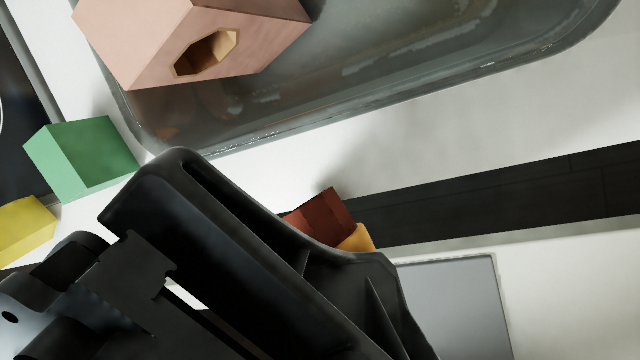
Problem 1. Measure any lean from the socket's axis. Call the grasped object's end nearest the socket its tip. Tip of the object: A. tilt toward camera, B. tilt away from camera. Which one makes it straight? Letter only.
A
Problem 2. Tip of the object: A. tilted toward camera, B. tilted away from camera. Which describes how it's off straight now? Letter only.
B
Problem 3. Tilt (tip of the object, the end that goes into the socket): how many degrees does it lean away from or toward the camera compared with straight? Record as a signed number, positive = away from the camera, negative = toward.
7°
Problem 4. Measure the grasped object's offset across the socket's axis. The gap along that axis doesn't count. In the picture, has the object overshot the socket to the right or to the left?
It has overshot to the left.
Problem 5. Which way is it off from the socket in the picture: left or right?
Left
